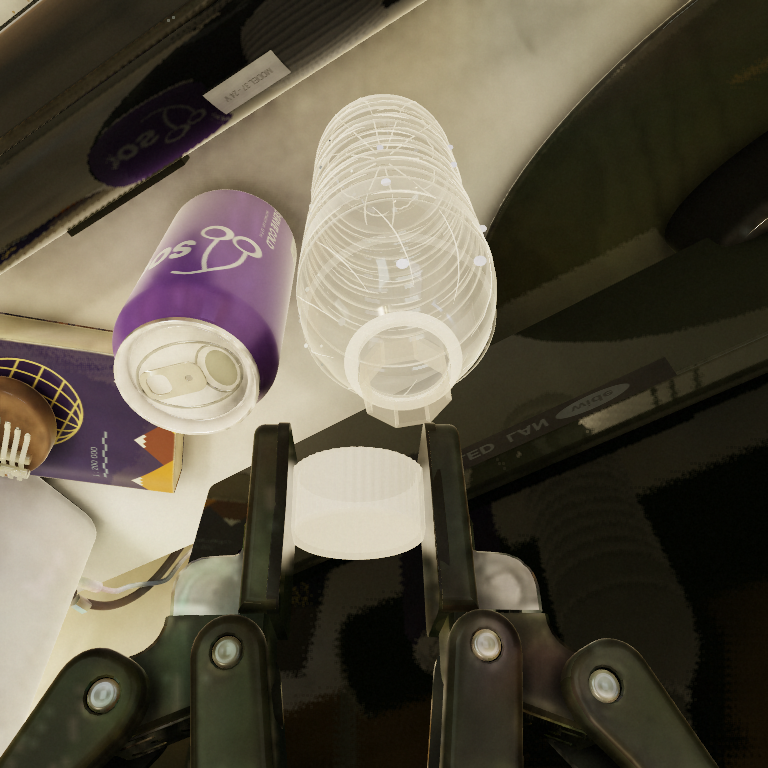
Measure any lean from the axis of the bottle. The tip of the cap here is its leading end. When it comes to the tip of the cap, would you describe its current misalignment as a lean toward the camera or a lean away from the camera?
Toward

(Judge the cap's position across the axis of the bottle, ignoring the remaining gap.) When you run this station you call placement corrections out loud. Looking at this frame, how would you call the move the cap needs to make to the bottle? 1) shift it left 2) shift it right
2

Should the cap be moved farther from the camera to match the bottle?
Yes
